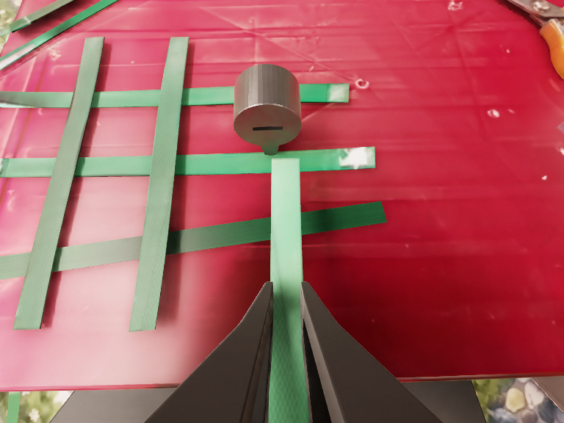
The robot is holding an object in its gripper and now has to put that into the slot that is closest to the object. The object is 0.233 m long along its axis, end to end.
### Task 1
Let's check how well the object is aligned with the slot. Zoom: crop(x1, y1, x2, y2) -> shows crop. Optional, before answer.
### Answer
crop(220, 100, 380, 260)
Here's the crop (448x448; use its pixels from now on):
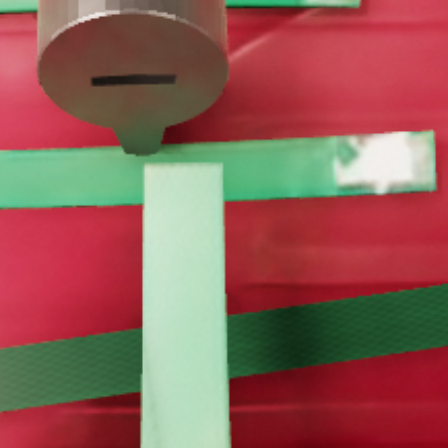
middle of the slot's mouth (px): (133, 79)
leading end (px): (183, 164)
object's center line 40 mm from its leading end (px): (185, 350)
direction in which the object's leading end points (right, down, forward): [0.00, -0.93, 0.36]
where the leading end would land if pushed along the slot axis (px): (180, 72)

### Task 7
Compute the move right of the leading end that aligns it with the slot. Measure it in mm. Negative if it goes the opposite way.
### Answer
-9.9

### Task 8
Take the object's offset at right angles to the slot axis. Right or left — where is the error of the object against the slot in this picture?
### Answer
Right

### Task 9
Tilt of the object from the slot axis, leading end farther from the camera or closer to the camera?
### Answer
farther

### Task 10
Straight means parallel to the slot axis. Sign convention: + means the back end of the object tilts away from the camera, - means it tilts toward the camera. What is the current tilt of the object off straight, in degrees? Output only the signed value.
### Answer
-4.9

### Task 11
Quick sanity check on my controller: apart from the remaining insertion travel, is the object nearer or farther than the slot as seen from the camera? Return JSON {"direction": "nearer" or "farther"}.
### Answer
{"direction": "nearer"}

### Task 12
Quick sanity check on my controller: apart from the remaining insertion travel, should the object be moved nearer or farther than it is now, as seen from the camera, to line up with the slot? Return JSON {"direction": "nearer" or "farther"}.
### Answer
{"direction": "farther"}

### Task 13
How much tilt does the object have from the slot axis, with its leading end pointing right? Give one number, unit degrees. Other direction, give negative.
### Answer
1.4
